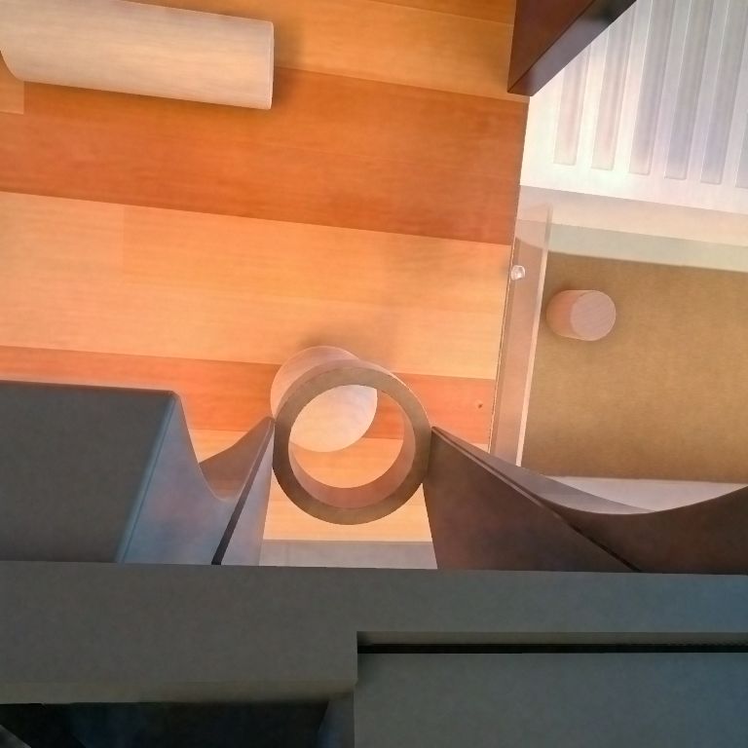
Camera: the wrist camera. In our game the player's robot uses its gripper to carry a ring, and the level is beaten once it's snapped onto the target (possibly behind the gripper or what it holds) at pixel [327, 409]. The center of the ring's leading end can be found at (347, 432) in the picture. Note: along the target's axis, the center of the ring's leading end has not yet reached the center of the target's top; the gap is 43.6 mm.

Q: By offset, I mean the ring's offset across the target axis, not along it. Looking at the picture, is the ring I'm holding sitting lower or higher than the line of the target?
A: higher
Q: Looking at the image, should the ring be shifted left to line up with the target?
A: Yes
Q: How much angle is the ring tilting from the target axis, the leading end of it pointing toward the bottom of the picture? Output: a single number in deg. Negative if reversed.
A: 0
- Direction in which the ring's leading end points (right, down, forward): [-0.13, -0.15, 0.98]
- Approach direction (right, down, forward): [-0.14, -0.15, 0.98]
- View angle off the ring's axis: 15°
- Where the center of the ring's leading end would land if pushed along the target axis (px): (335, 401)
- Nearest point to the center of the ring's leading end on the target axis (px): (337, 441)
